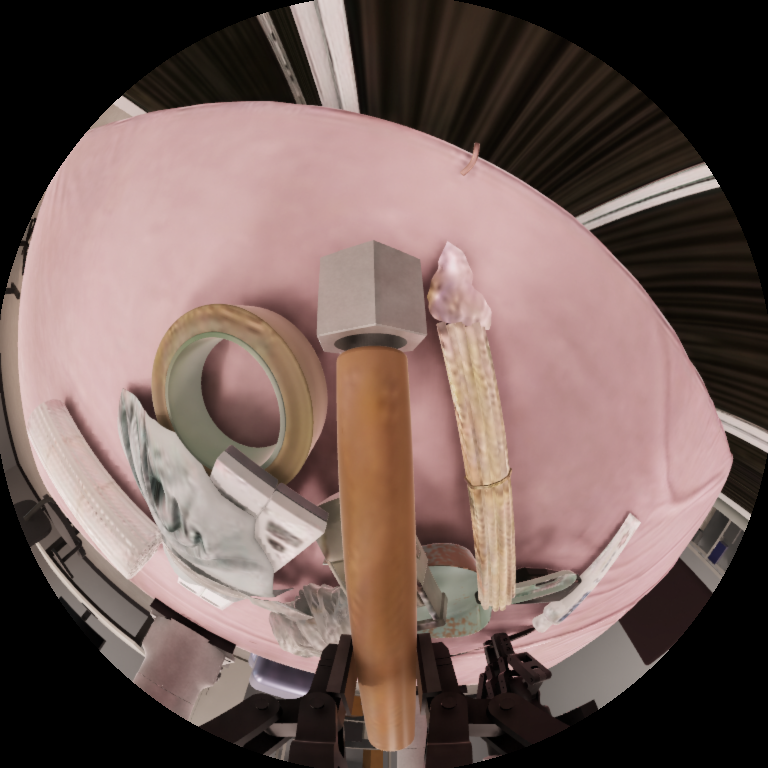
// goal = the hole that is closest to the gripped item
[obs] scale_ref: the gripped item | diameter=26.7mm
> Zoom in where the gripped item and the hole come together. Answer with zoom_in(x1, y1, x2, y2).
zoom_in(240, 320, 580, 660)
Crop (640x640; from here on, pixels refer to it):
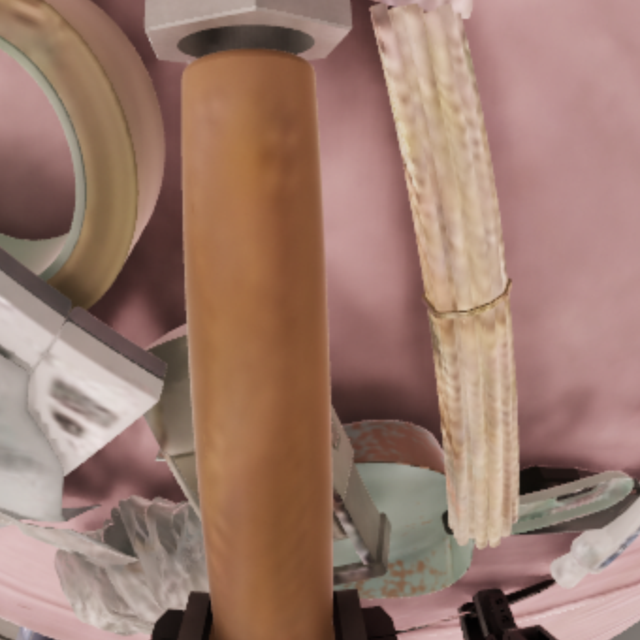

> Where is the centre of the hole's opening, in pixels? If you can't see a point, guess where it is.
[246, 45]

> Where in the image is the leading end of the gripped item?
[248, 69]

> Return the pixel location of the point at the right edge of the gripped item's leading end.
[313, 67]

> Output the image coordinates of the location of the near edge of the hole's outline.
[245, 24]

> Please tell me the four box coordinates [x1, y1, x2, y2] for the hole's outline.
[177, 24, 314, 61]

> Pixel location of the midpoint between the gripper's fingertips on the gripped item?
[274, 631]

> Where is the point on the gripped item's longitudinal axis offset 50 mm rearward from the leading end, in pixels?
[257, 323]

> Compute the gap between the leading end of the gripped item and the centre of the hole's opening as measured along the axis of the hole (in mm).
4 mm

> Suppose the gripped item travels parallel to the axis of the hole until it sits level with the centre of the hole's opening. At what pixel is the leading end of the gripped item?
[247, 48]

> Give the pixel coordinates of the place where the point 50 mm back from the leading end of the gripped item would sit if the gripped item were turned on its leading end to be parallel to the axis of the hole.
[257, 317]

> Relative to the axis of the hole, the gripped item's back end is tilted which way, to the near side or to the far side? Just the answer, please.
Near side

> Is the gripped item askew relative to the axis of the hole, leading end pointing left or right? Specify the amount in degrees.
0°
